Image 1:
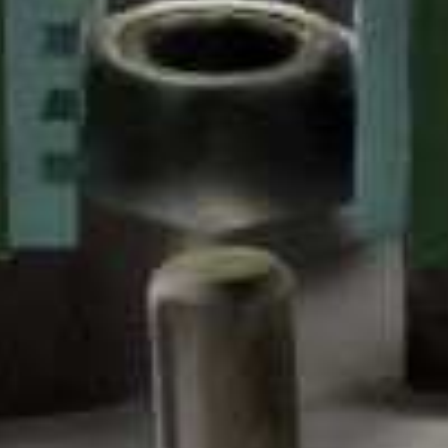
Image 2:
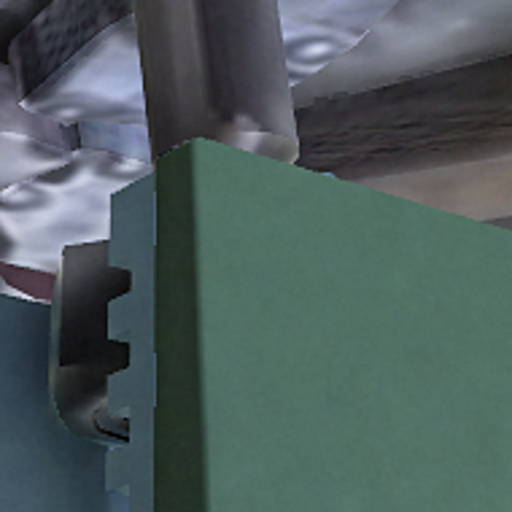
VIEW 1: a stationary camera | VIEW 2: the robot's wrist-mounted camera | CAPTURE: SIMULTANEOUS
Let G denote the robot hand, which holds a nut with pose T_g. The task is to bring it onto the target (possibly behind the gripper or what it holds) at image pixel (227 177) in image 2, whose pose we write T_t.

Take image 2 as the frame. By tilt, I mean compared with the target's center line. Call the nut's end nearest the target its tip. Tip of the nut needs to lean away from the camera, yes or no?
No
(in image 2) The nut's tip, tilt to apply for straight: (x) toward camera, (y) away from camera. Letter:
x
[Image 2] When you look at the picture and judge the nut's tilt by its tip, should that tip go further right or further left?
The tip should go further left.
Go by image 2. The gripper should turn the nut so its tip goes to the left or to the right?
So the tip goes to the left.
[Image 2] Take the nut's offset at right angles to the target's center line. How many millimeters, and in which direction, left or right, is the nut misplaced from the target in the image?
2 mm, left
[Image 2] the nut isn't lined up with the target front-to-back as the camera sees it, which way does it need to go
back, away from the camera
